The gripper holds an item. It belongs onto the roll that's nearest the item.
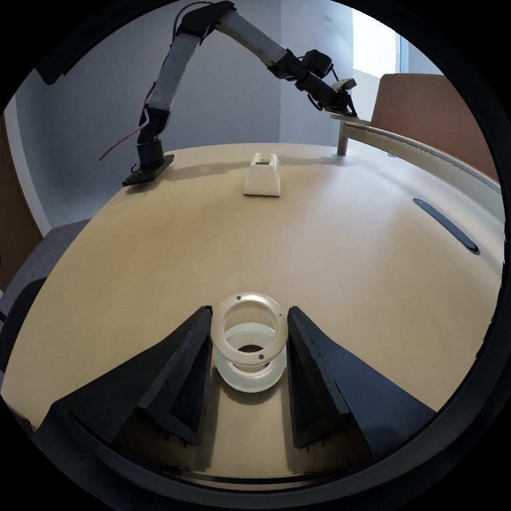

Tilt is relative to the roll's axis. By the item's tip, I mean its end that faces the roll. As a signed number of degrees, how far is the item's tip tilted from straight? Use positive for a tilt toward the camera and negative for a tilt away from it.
-10°

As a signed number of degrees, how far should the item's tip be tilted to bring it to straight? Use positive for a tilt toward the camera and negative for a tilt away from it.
+10°

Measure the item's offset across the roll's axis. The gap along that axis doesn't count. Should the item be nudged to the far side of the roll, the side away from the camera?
No

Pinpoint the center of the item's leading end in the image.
(249, 331)

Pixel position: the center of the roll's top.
(250, 352)

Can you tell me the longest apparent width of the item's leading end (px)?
74

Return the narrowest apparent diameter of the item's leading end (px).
69

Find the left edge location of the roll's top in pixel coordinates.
(214, 353)

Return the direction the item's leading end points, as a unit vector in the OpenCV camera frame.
[-0.01, 0.64, 0.77]

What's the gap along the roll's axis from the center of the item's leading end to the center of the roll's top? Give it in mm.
20.7 mm

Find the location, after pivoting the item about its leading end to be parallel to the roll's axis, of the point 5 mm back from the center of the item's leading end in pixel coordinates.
(249, 326)

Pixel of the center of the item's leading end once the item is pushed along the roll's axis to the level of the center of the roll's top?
(250, 346)
